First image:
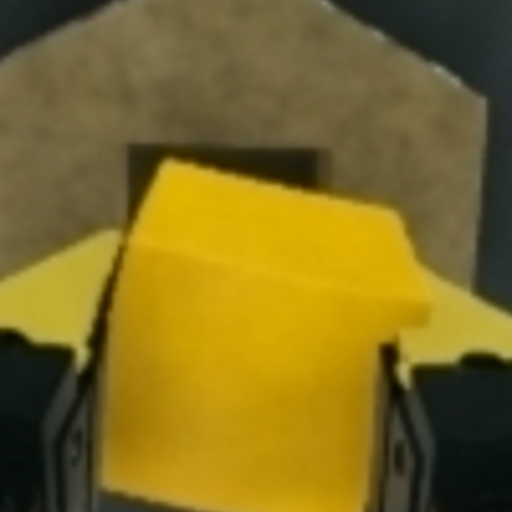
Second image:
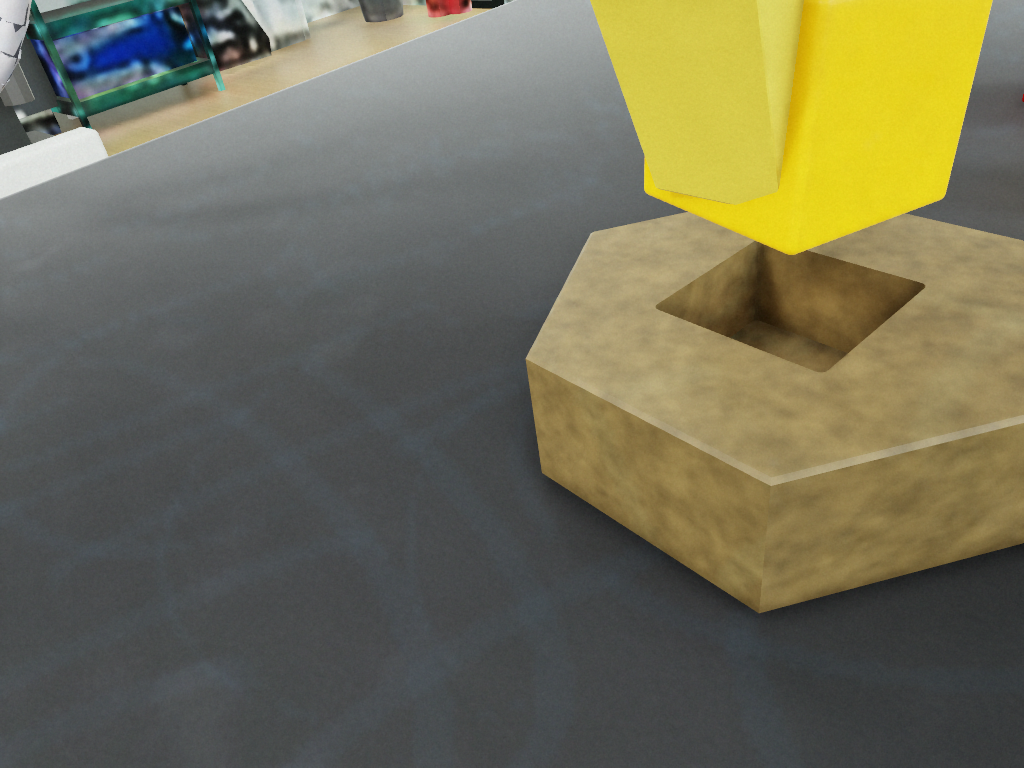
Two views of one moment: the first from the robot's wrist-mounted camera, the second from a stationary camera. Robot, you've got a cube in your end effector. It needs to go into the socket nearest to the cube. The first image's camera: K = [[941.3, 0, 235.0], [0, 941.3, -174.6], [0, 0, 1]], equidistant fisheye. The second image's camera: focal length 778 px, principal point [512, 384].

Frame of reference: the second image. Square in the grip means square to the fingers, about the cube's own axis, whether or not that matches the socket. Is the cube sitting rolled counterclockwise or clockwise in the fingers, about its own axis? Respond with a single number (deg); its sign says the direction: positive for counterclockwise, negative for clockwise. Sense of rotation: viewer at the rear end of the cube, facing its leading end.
-11.4

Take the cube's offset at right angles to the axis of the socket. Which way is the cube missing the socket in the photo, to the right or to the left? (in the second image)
It's missing it to the left.

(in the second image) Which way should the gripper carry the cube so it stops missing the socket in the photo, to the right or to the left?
It should carry it to the right.

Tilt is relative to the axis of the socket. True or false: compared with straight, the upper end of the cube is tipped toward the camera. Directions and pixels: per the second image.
False

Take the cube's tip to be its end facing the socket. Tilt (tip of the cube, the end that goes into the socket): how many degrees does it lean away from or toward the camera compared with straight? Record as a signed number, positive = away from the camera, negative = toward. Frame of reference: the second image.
-3.0°

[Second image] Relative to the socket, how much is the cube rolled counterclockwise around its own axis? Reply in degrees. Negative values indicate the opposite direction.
-11.5

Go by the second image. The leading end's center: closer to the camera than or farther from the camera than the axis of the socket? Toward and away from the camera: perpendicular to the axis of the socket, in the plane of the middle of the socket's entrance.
closer

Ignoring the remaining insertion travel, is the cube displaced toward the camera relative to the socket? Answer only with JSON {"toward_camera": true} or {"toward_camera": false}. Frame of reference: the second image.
{"toward_camera": true}
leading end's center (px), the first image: [253, 291]
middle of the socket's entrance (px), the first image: [221, 245]
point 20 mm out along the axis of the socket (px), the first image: [223, 299]
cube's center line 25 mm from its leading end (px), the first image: [248, 382]
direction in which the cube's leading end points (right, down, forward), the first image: [0.04, 0.10, 0.99]
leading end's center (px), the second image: [786, 197]
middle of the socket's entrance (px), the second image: [787, 296]
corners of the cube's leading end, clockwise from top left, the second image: [640, 194], [783, 151], [947, 200], [790, 260]
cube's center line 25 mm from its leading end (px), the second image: [810, 9]
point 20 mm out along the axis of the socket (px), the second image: [798, 179]
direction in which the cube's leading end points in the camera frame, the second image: [0.08, 0.83, 0.56]
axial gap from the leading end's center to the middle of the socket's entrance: 18.7 mm
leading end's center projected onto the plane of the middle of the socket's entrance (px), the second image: [777, 307]
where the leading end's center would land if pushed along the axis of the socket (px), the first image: [247, 242]
